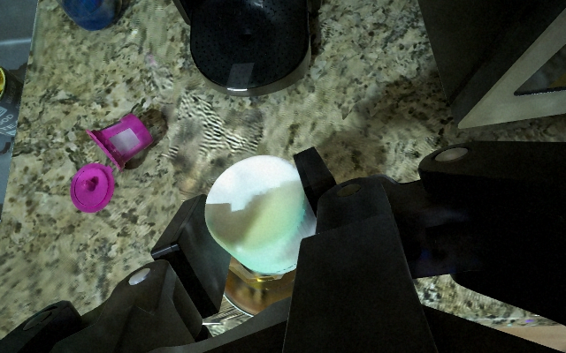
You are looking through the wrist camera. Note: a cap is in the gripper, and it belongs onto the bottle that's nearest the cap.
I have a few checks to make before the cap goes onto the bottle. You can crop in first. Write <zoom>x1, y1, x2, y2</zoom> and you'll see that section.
<zoom>160, 120, 390, 350</zoom>
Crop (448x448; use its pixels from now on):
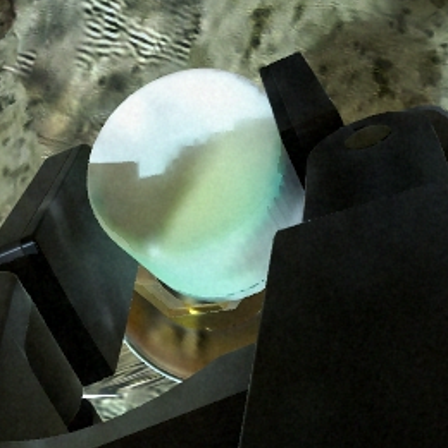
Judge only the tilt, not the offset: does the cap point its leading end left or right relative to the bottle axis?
right
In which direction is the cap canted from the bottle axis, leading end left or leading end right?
right
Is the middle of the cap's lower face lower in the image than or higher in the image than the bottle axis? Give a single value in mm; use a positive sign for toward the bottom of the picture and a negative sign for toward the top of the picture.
-4.8
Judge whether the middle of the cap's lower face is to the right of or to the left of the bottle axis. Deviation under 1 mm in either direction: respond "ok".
right
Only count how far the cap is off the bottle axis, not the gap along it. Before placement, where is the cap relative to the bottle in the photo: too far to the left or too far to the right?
It's too far to the right.
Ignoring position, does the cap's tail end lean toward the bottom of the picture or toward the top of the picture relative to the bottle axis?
up
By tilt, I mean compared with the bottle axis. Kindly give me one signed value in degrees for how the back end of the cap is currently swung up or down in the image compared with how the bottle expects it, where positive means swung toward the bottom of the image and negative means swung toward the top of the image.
-13°
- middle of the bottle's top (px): (188, 244)
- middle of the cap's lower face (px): (226, 212)
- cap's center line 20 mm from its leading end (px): (194, 165)
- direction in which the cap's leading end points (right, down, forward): [0.22, 0.48, 0.85]
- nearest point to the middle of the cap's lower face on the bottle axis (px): (180, 240)
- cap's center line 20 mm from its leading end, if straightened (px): (211, 195)
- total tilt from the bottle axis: 16°
